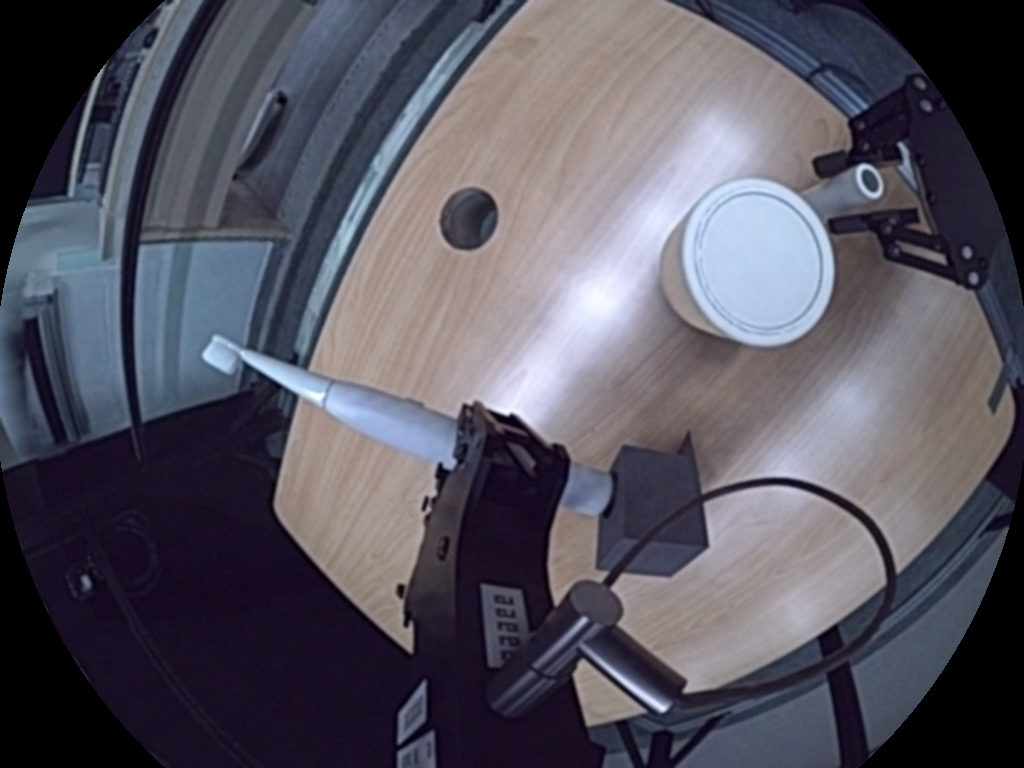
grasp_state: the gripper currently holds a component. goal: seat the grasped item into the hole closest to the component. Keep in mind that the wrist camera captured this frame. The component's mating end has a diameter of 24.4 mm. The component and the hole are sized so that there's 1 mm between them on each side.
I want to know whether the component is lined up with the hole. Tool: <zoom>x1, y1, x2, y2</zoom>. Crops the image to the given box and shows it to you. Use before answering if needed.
<zoom>540, 450, 640, 550</zoom>
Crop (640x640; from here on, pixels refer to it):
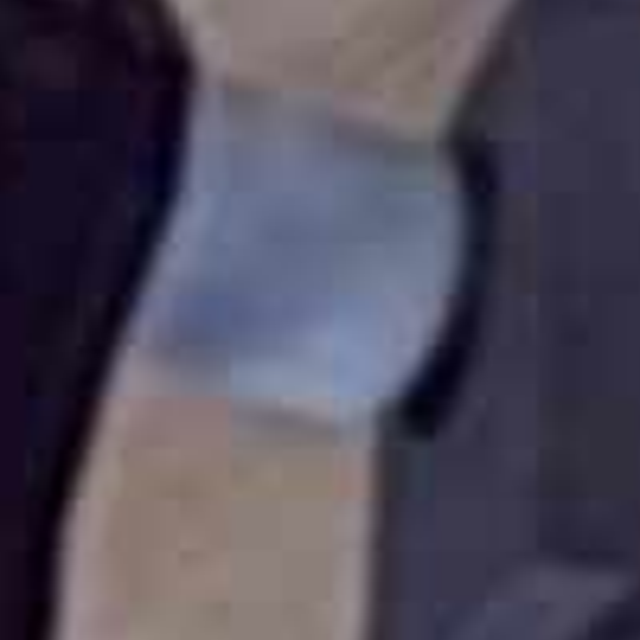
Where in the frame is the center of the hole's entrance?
[449, 289]
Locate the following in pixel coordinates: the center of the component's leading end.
[388, 281]
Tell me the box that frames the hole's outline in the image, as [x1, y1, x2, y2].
[400, 136, 502, 442]
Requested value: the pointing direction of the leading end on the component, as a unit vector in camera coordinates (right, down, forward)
[0.92, 0.36, 0.15]
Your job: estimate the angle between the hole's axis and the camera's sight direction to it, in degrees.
75°
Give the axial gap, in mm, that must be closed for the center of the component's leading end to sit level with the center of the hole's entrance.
6.3 mm
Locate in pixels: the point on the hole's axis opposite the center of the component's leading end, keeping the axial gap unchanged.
[377, 276]
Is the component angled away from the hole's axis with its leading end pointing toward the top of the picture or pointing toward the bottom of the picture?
Down
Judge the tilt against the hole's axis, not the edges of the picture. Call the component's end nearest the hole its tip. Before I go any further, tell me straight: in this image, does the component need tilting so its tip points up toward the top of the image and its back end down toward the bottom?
Yes
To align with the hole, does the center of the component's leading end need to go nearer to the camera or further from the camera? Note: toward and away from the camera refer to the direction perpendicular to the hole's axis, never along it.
Further
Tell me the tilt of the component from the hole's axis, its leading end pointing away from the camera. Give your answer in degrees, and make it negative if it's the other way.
15
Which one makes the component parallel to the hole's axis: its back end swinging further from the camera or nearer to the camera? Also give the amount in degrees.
Further, 15°
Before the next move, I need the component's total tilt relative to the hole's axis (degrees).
16°
